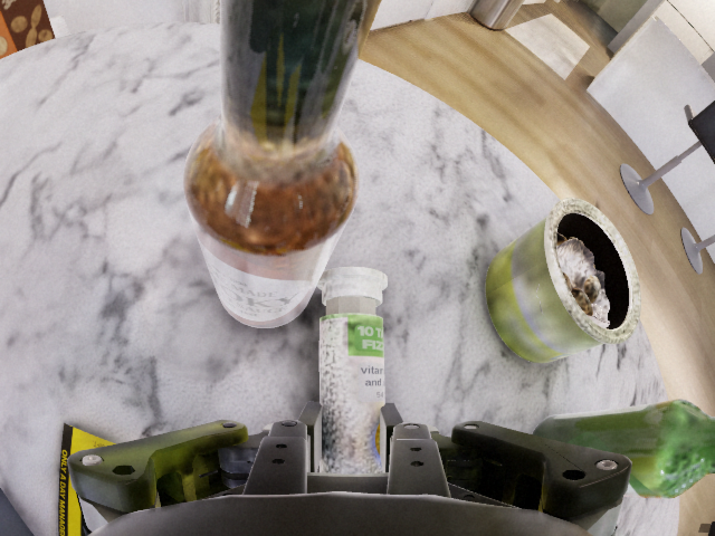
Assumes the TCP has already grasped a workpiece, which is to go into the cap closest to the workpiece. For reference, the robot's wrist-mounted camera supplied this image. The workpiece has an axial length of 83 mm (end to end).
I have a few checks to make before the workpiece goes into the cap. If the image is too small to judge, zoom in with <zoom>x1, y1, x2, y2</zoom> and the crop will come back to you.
<zoom>180, 200, 430, 450</zoom>
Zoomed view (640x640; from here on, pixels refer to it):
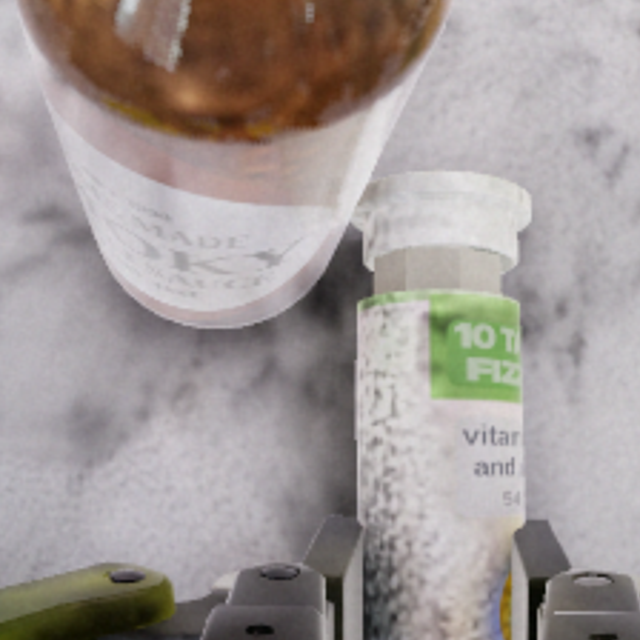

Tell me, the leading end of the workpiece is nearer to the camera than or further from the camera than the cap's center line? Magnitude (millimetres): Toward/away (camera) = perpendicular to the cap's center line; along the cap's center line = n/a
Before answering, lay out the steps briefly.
Leading end at (438, 261), cap at (440, 264)
Gap along the axis ≈ 0.2 mm
Pushed straight in, it lands at (438, 260)
Its miss has a component of 3.6 px nearer to the camera
Scale that way ≈ 1.38 px/mm
Offset = 3.6 / 1.38 = 2.6 mm
Final answer: Nearer, 2.6 mm

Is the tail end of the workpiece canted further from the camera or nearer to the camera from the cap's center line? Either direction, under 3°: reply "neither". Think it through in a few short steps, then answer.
If it were straight, the workpiece would be seen about 75° from end-on
It's seen about 76° from end-on
Its tail end leans 76 - 75 = 1° further from the camera, so its leading end points nearer to the camera
Final answer: neither

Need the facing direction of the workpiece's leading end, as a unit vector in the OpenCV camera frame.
[-0.01, -0.94, 0.33]

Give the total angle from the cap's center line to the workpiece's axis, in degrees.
1°
